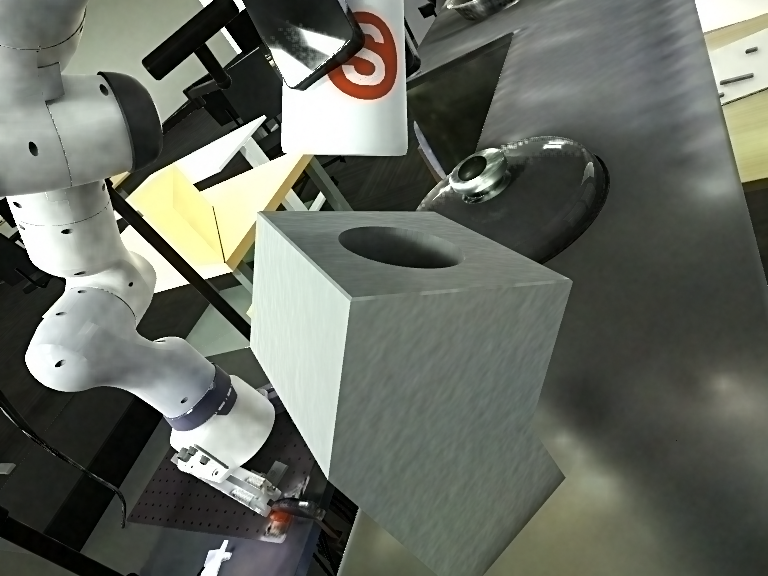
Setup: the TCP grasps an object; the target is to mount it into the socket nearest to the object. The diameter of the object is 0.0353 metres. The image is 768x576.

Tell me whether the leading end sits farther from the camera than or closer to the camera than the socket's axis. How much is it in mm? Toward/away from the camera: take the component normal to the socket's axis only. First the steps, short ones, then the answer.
Leading end at (345, 154), socket at (401, 245)
Gap along the axis ≈ 21.2 mm
Pushed straight in, it lands at (337, 226)
Its miss has a component of 9.5 px farther from the camera
Scale that way ≈ 0.98 px/mm
Offset = 9.5 / 0.98 = 9.7 mm
So: Farther, 9.7 mm

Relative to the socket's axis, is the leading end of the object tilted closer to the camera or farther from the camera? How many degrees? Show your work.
If it were straight, the object would be seen about 82° from end-on
It's seen about 91° from end-on
Its tail end leans 91 - 82 = 9° farther from the camera, so its leading end points closer to the camera
So: Closer, 9 deg

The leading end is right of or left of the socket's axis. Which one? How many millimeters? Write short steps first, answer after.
Leading end at (345, 154), socket at (401, 245)
Gap along the axis ≈ 21.2 mm
Pushed straight in, it lands at (337, 226)
Its miss has a component of 66.5 px left
Scale that way ≈ 3.45 px/mm
Offset = 66.5 / 3.45 = 19.3 mm
So: Left, 19.3 mm

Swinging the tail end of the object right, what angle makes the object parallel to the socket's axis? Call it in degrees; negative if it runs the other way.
7

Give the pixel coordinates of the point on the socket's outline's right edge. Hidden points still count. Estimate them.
(464, 254)

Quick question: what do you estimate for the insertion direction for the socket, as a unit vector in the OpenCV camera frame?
[-0.14, 0.92, 0.37]

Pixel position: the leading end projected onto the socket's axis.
(413, 170)
